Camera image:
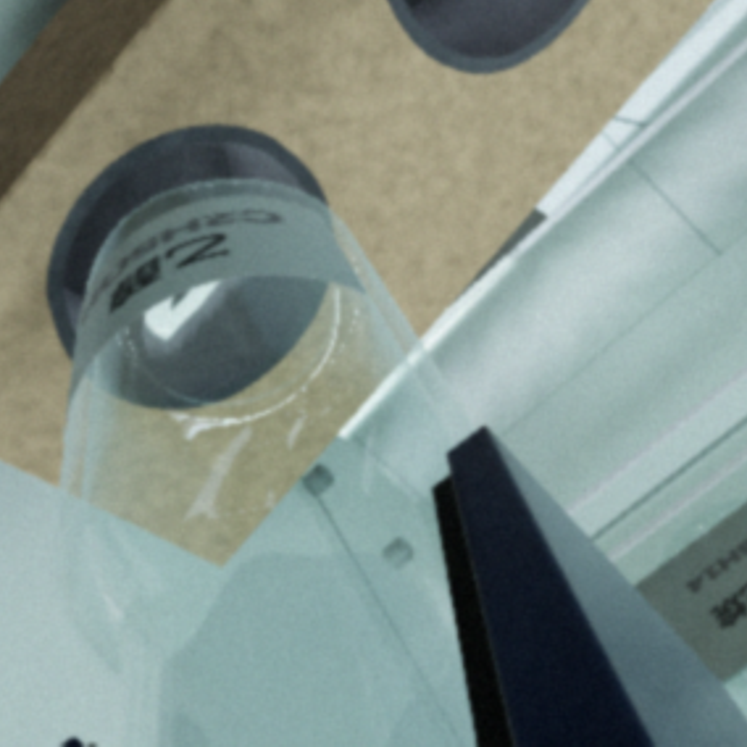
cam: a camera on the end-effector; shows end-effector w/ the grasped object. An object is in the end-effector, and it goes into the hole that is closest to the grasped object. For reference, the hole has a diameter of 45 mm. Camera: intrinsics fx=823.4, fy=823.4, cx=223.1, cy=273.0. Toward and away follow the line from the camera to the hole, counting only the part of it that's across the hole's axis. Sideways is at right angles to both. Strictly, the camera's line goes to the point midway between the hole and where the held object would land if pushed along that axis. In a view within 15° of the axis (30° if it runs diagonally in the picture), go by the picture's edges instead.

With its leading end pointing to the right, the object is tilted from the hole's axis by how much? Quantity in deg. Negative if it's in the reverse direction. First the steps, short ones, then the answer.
Leading end at (228, 308)
50 mm back along its center line: (281, 543)
If it were straight, that would be at (420, 515)
The difference has a component of 118.7 px to the left
At about 9.92 px/mm, that's 118.7 / 9.92 = 12.0 mm
Its back end leans asin(12.0 / 50) = 14° that way, so its leading end points to the right
Final answer: 14
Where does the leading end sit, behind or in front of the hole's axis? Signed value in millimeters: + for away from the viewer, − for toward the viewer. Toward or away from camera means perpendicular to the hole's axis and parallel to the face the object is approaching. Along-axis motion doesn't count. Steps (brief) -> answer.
Leading end at (228, 308), hole at (201, 277)
Gap along the axis ≈ 10.6 mm
Pushed straight in, it lands at (202, 281)
Its miss has a component of 3.7 px away from the viewer
Scale that way ≈ 5.12 px/mm
Offset = 3.7 / 5.12 = 0.7 mm
Final answer: 0.7
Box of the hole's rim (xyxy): [64, 141, 321, 397]
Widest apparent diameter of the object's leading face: 282 px
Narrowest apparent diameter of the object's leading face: 248 px
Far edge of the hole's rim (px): (273, 355)
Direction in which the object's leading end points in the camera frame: [-0.10, -0.43, 0.90]
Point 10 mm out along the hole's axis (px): (225, 303)
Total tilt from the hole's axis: 17°
